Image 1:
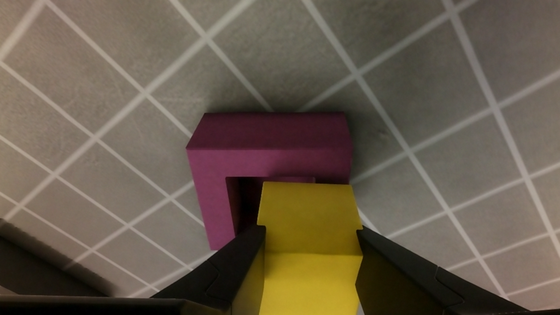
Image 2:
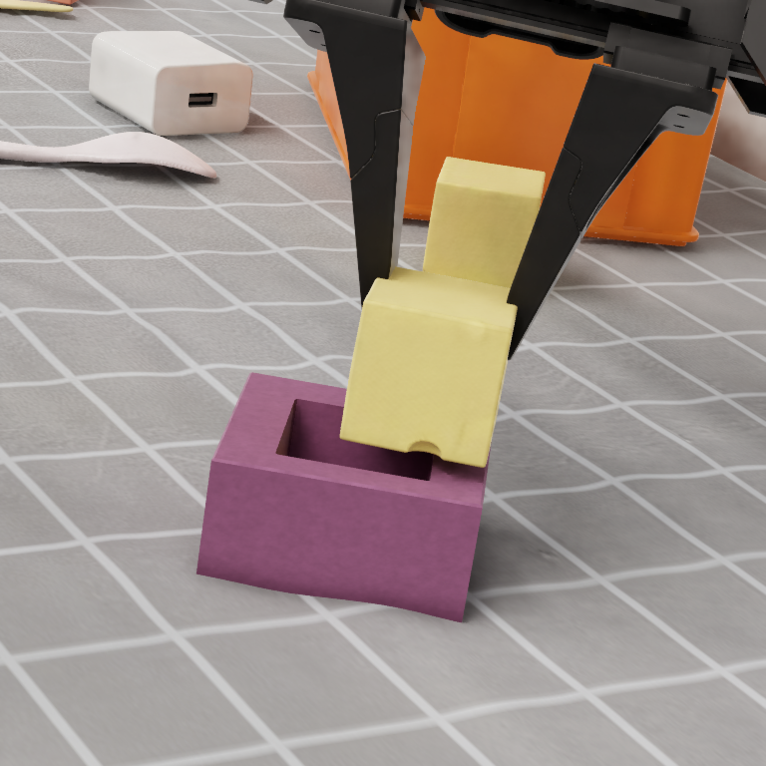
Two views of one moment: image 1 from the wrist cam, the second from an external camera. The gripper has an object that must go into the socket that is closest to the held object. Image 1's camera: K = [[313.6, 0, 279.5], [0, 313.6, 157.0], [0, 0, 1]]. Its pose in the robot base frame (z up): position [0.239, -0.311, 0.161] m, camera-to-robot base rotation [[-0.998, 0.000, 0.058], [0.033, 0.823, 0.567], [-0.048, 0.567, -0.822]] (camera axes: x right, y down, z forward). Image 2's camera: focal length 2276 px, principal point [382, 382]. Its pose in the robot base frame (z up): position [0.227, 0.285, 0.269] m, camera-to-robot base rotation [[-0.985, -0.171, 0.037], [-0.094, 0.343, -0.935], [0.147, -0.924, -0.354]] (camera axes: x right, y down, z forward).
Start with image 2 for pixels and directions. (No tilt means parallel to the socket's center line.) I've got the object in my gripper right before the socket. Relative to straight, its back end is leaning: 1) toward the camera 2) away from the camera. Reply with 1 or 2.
2
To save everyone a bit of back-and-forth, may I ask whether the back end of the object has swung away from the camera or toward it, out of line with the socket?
Away
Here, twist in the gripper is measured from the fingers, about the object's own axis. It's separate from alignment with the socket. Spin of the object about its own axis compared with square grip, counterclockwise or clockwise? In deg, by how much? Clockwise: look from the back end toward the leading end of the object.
1° counterclockwise
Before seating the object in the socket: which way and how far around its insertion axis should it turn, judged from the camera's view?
counterclockwise 3°
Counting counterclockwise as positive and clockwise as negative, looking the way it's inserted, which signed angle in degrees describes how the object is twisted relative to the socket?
-3°
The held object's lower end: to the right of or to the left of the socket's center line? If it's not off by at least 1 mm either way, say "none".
right
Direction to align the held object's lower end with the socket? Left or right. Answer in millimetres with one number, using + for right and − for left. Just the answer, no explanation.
-13.9
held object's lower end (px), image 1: [305, 216]
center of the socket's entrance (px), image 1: [272, 210]
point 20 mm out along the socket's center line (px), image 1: [269, 248]
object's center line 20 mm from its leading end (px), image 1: [306, 254]
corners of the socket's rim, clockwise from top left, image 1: [224, 176], [316, 176], [314, 240], [235, 239]
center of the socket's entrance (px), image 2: [360, 438]
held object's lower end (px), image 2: [420, 432]
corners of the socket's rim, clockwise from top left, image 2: [295, 398], [440, 423], [429, 481], [274, 454]
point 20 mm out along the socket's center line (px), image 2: [372, 360]
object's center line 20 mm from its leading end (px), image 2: [434, 352]
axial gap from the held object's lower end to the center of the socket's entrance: 3.9 mm
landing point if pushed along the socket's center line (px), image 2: [417, 447]
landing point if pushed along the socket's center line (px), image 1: [305, 210]
